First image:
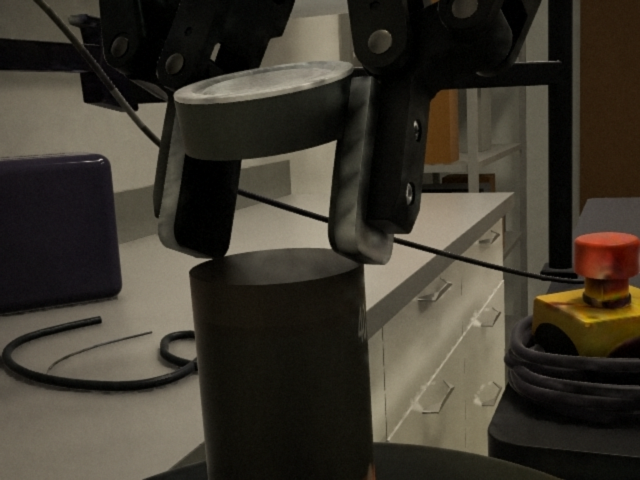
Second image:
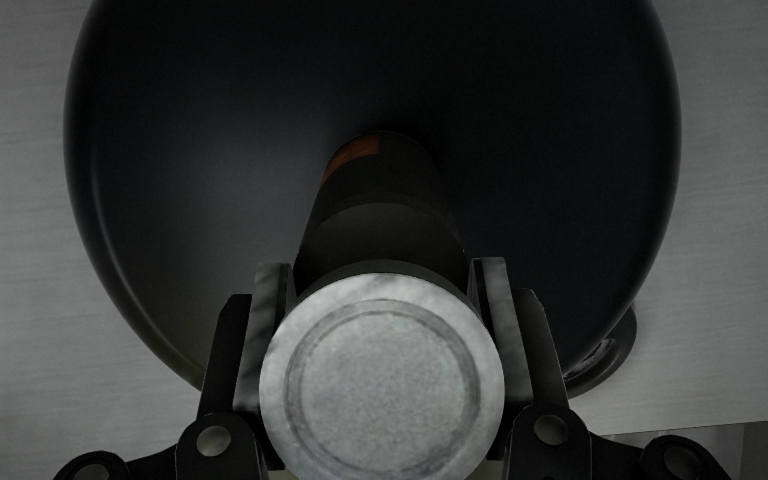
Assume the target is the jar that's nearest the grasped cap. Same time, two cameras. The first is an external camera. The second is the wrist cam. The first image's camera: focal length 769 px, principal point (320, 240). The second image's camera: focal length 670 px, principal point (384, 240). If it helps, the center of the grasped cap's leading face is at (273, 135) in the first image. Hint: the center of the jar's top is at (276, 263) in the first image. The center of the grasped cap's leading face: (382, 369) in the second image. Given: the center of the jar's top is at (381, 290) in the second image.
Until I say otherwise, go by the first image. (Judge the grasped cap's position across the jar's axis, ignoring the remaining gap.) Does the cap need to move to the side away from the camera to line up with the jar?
No

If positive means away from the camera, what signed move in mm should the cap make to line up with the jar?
-2 mm

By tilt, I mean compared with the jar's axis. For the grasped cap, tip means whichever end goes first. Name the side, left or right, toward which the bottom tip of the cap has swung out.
right

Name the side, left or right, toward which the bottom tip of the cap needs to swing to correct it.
left

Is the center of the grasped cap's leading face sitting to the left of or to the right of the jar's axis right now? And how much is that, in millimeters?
1 mm right

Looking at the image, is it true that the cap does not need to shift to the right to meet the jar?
Yes

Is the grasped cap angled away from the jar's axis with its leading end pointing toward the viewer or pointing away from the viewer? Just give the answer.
Away

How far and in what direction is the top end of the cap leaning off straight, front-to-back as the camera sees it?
10° toward the camera
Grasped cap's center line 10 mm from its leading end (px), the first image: (265, 91)
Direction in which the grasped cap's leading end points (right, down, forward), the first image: [0.15, 0.93, 0.34]
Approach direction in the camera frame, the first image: [0.05, 0.98, 0.17]
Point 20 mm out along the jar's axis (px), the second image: (380, 332)
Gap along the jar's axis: 29 mm
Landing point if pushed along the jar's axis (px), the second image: (382, 300)
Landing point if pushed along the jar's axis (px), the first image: (280, 261)

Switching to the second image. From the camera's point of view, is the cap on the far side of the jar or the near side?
The far side
